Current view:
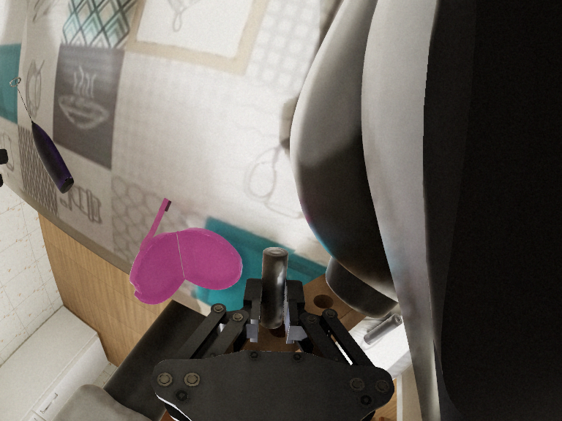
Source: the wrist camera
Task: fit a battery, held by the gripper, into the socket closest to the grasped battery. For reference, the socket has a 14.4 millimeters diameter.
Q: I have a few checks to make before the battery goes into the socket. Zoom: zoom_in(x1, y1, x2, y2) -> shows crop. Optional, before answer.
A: zoom_in(240, 250, 350, 360)
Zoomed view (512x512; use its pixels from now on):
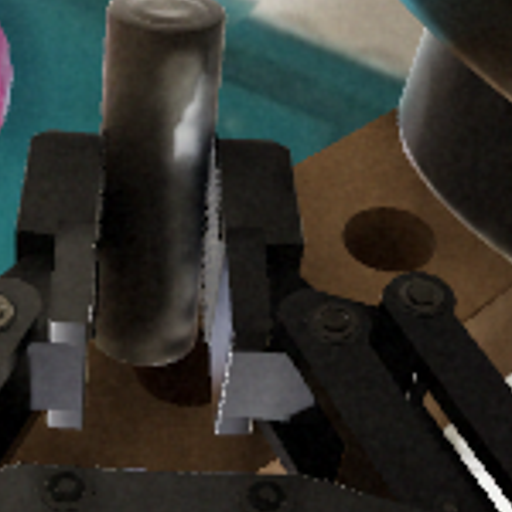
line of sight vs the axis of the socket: 40°
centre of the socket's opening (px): (188, 365)
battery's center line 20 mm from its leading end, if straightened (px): (148, 235)
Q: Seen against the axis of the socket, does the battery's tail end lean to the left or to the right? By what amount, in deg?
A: 1° right
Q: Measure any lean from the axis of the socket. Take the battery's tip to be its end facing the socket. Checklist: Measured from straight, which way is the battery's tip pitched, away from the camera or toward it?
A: The tip is pitched 11° toward the camera.
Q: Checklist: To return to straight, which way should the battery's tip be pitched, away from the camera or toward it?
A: The tip should be pitched 11° away from the camera.
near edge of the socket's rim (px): (185, 406)
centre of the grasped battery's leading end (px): (142, 343)
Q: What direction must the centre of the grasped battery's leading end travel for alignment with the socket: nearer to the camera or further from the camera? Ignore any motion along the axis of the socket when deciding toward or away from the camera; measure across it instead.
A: further
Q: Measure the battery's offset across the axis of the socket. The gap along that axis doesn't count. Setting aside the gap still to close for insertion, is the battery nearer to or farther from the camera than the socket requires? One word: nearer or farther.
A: nearer
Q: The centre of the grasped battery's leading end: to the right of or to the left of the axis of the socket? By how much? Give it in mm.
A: 6 mm left
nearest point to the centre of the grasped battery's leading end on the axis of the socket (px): (191, 333)
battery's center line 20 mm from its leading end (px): (152, 215)
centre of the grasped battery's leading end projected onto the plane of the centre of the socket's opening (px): (141, 374)
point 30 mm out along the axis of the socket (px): (202, 206)
